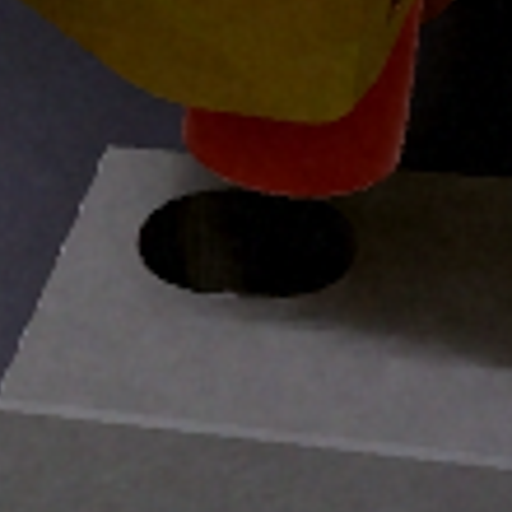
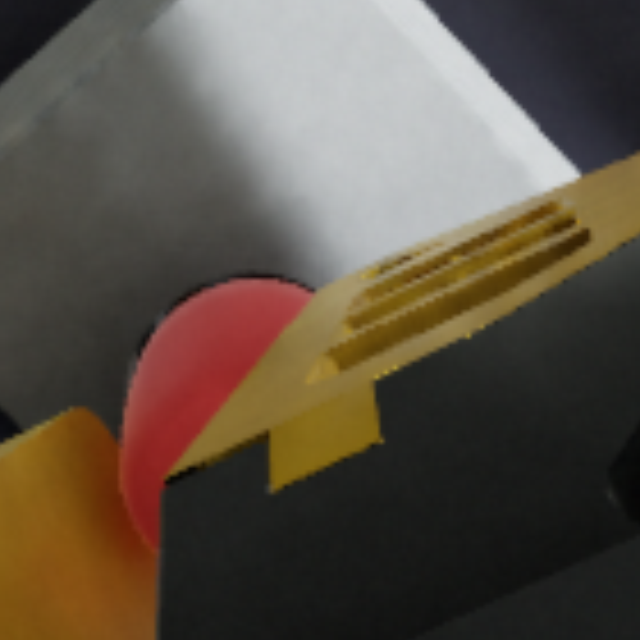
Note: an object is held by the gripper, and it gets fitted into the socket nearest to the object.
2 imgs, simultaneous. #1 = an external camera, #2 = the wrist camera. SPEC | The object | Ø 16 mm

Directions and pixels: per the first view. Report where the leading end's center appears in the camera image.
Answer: (289, 145)

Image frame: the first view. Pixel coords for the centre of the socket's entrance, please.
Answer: (246, 241)

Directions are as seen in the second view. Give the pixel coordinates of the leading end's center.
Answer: (258, 393)

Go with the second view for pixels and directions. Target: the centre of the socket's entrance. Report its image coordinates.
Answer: (252, 389)

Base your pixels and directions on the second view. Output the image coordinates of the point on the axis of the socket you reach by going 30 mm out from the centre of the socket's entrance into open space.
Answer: (255, 616)

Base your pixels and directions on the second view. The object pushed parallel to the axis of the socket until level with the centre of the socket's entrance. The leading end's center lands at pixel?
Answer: (256, 331)

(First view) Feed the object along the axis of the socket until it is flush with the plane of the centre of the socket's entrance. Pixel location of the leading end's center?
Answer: (280, 265)

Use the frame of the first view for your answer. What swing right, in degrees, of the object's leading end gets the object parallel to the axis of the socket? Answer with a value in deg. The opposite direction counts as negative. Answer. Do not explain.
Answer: 4

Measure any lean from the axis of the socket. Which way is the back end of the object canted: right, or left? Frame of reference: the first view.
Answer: It's canted right.

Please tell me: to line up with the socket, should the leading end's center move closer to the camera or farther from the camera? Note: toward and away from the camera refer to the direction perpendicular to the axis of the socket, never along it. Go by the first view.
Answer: Farther

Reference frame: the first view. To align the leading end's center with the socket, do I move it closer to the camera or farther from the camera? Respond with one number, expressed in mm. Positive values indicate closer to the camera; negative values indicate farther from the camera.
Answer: -4

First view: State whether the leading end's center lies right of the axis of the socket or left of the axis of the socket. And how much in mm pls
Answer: 3 mm right

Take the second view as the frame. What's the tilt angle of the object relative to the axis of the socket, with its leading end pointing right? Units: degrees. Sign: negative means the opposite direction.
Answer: 3
